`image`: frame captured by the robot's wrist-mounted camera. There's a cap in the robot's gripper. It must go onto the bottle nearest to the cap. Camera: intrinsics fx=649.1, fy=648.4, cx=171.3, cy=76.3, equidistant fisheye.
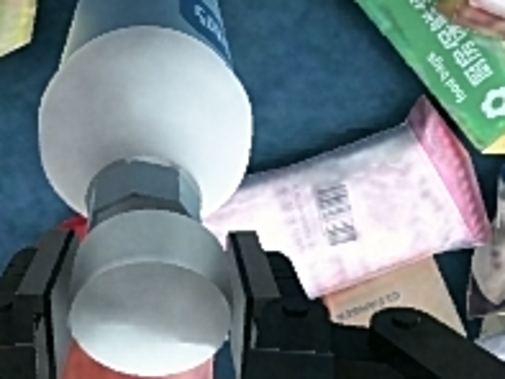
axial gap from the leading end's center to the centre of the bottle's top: 16.4 mm
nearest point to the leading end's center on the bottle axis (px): [142, 284]
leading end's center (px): [151, 272]
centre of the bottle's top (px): [143, 238]
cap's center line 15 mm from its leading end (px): [150, 316]
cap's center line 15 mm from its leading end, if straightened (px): [151, 321]
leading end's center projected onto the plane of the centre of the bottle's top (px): [151, 226]
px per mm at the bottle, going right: 3.9
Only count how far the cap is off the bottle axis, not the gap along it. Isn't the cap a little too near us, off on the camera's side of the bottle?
Yes
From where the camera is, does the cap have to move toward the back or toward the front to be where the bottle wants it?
back
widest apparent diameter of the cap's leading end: 154 px
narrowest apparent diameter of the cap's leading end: 118 px
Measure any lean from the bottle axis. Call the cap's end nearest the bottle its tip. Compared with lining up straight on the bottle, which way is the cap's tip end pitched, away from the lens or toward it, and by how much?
Away from the lens, 6°
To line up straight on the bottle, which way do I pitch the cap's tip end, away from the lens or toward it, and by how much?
Toward the lens, 6°
